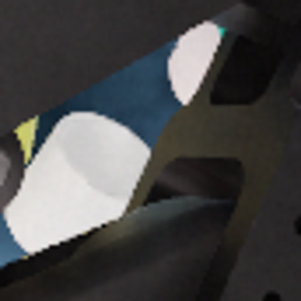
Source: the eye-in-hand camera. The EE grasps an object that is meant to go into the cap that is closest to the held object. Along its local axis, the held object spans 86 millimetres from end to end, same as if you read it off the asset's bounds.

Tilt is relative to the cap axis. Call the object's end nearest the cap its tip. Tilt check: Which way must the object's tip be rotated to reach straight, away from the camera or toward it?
The tip must be rotated 7.1° toward the camera.
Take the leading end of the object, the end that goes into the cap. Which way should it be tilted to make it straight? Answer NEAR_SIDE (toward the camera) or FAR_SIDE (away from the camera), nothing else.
NEAR_SIDE
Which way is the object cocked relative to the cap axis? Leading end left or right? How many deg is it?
Left, 15.2 degrees
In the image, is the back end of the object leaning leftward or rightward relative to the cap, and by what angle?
Rightward, 15.2°
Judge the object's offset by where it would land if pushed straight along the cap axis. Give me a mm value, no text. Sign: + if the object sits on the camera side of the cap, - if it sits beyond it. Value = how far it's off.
3.6
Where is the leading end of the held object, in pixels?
(202, 88)
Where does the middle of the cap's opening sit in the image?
(111, 155)
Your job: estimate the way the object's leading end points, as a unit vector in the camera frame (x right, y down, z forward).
[-0.74, 0.48, 0.47]
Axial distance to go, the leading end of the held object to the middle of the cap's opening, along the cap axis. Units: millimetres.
28.2 mm
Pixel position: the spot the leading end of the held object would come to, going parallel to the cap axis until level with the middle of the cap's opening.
(128, 180)
